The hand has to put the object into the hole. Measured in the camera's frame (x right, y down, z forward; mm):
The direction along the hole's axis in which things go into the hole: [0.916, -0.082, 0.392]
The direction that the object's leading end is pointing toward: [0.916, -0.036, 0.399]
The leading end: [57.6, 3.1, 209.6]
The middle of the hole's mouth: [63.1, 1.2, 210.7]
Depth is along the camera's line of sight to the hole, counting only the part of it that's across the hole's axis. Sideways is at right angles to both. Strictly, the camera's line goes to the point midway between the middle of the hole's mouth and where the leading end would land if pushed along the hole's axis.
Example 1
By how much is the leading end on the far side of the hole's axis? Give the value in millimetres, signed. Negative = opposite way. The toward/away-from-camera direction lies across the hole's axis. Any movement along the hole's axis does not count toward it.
1.2
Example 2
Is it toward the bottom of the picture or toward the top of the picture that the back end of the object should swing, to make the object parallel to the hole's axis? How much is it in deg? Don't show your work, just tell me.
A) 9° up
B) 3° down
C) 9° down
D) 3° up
B
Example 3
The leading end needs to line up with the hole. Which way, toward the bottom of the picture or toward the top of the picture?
Up
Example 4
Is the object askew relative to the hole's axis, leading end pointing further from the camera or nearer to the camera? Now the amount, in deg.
Further, 1°
